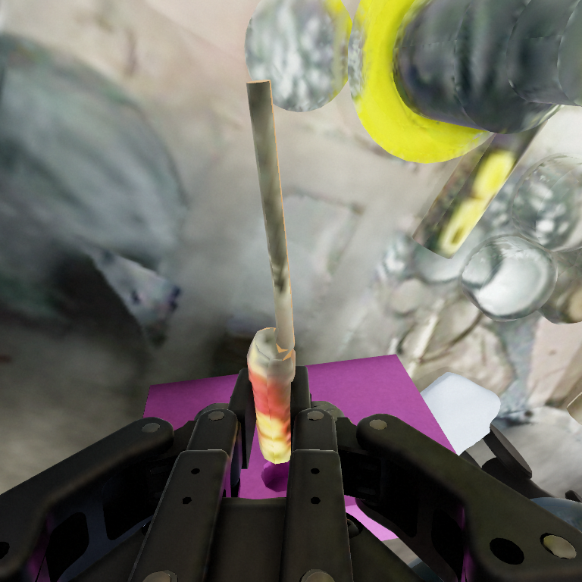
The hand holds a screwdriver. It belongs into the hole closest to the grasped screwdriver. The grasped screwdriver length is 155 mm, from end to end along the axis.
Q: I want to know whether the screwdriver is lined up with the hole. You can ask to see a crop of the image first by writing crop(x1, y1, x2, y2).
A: crop(210, 320, 420, 530)
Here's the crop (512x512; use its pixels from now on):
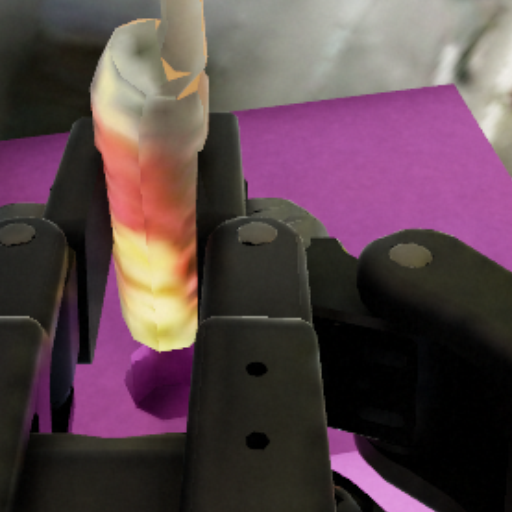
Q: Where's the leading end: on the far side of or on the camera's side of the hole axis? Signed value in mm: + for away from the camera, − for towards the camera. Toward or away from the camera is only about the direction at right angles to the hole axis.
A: -2.1
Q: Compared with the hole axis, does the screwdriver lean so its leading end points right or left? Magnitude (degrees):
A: 1° right
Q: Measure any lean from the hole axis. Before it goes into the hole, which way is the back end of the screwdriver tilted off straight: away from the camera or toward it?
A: The back end is tilted 8° toward the camera.
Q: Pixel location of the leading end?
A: [168, 307]
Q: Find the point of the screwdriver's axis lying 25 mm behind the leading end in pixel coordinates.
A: [160, 233]
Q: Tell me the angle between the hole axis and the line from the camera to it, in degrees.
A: 35
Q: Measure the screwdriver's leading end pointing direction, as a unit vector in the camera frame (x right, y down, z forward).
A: [0.04, 0.78, 0.62]
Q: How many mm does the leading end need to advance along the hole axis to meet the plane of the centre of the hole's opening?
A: 23.8 mm
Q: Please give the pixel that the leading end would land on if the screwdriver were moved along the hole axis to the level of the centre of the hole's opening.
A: [173, 383]
